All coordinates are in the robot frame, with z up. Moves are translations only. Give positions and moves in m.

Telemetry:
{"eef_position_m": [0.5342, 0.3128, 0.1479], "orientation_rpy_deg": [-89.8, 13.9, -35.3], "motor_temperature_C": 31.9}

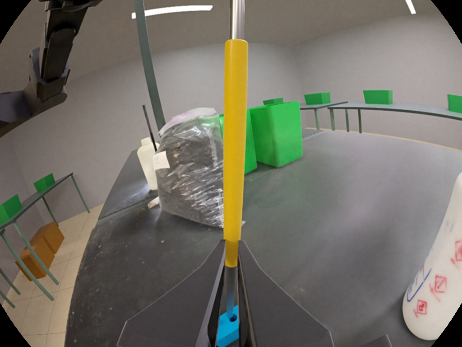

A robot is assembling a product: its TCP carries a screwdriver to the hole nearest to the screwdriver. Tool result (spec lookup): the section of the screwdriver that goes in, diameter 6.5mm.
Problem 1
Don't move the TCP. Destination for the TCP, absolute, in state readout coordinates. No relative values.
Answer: [0.5342, 0.3128, 0.1479]
